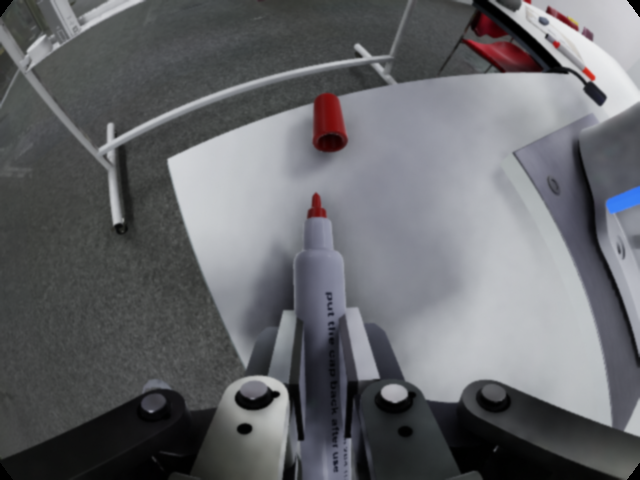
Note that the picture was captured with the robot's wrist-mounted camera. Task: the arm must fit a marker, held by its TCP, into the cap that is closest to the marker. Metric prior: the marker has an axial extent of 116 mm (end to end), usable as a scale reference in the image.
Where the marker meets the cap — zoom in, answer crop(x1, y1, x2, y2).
crop(200, 80, 420, 300)
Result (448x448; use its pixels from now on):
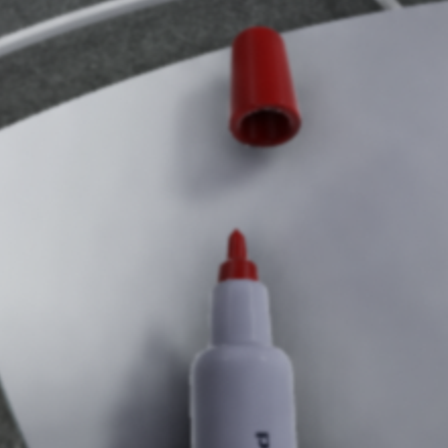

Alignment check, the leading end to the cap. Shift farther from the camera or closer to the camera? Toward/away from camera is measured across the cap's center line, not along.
farther

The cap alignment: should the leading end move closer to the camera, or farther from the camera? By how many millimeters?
7 mm farther

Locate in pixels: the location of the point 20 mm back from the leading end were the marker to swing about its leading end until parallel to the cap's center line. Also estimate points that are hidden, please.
[240, 331]

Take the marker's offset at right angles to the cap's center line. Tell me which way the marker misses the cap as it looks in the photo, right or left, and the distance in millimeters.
Left, 7 millimeters

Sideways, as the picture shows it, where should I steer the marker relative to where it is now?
Further right

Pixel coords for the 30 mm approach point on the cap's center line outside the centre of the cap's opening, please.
[274, 249]

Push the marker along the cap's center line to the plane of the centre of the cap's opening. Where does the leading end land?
[231, 110]

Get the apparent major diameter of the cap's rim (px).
53

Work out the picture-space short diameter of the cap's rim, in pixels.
32

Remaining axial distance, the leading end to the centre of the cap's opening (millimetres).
28 mm

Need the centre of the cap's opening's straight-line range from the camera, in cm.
12.3 cm

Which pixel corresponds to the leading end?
[236, 227]

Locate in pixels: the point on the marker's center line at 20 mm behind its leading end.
[239, 331]

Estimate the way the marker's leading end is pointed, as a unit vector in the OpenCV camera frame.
[-0.04, -0.95, 0.30]

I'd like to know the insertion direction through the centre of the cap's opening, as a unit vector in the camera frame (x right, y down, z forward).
[-0.04, -0.95, 0.30]
